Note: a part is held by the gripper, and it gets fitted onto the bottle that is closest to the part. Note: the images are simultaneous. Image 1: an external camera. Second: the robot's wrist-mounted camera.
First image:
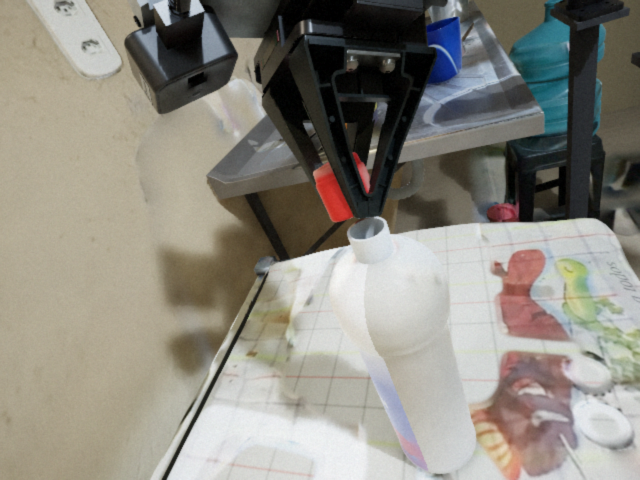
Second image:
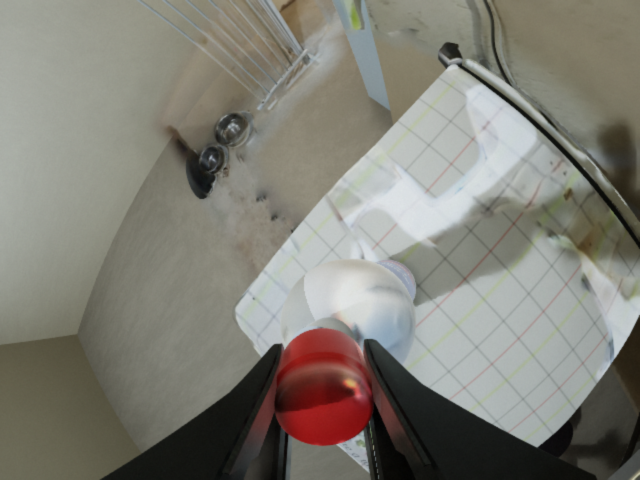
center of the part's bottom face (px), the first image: (356, 211)
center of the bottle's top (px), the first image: (366, 228)
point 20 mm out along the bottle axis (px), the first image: (355, 197)
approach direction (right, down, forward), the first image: [0.34, 0.78, 0.53]
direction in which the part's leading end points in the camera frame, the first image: [0.43, 0.88, 0.19]
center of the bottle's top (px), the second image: (316, 354)
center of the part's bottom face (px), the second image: (322, 364)
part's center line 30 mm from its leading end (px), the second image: (324, 414)
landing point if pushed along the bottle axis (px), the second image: (330, 356)
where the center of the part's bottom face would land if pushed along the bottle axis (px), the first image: (360, 224)
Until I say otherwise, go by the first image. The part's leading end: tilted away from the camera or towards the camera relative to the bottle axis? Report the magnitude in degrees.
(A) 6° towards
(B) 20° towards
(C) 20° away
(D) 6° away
B
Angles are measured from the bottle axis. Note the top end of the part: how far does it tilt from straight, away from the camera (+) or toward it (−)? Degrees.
20°
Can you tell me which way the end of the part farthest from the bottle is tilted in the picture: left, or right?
Left
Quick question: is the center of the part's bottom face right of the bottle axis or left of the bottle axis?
left
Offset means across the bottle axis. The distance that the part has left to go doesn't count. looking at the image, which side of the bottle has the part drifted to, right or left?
left
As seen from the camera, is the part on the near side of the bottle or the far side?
far
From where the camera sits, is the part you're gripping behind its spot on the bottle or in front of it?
Behind
